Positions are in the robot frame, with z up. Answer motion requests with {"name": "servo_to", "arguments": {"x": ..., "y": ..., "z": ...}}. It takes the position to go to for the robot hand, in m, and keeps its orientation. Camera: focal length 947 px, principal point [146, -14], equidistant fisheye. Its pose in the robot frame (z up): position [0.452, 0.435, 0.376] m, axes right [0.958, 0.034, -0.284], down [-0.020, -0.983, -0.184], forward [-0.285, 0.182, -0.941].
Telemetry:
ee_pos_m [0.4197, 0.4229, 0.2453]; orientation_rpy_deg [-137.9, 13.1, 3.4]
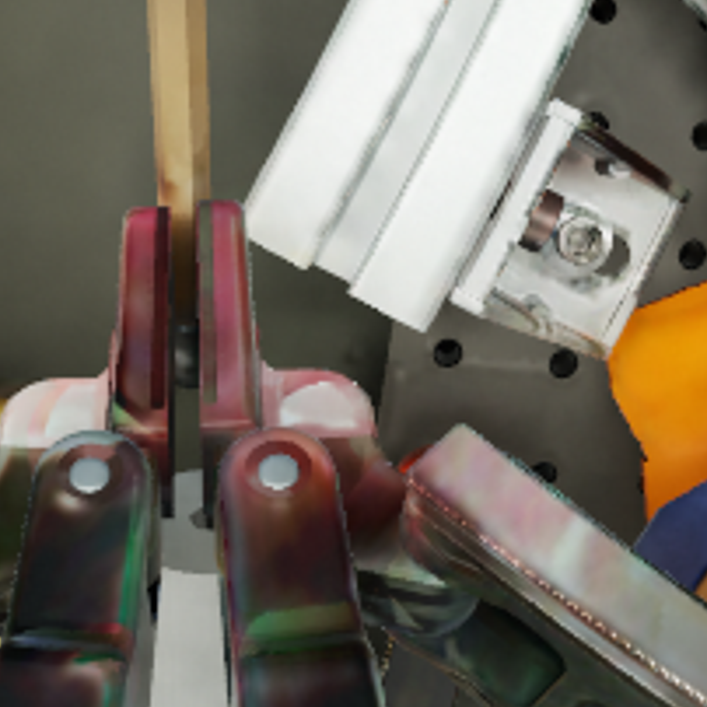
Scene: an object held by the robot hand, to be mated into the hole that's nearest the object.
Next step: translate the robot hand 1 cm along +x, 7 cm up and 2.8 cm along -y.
{"name": "servo_to", "arguments": {"x": 0.4297, "y": 0.3949, "z": 0.3153}}
